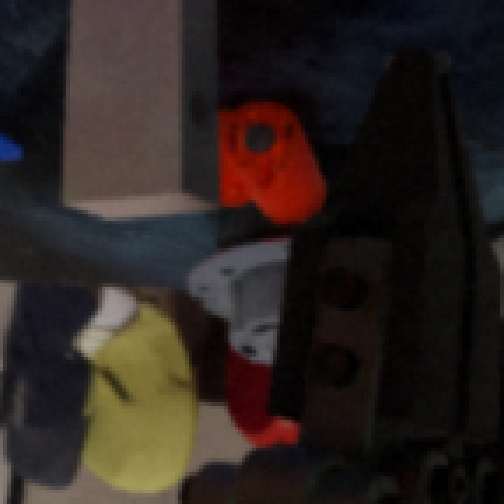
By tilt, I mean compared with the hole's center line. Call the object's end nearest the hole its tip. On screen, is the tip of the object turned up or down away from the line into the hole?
down
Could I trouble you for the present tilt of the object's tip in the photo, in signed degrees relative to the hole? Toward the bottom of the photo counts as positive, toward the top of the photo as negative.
+5.2°
